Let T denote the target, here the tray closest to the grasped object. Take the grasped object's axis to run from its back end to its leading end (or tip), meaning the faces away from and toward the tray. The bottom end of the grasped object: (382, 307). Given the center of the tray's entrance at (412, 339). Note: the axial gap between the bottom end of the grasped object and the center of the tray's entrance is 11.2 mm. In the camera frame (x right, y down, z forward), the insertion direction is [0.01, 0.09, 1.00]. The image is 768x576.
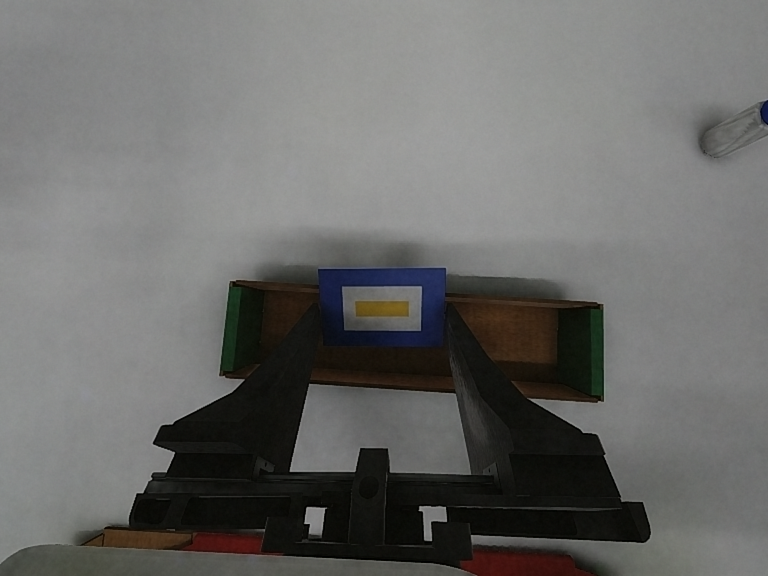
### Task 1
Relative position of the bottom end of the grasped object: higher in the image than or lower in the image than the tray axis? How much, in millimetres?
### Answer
higher, 20 mm

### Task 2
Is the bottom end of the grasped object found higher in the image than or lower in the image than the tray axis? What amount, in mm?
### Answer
higher, 20 mm

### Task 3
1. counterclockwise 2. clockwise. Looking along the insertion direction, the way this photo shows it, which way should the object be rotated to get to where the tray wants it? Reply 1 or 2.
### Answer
2

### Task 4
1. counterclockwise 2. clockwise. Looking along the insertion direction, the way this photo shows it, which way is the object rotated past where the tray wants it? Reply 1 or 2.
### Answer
1

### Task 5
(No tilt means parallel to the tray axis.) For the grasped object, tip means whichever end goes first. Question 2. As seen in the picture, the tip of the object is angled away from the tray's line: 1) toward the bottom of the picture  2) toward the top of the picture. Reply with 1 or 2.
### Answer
2

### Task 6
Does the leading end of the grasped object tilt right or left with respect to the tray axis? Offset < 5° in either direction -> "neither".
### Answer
neither

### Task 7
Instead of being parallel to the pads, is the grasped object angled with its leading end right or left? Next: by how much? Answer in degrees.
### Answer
Can't tell exactly from this view: probably between 34.0° left and 11.0° right. I'd look again from closer, or from another side.
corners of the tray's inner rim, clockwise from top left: (241, 283), (590, 305), (591, 398), (232, 375)
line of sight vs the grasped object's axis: 17.9°
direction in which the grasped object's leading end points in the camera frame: [0.04, -0.24, 0.97]
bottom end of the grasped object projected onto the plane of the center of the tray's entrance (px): (382, 307)
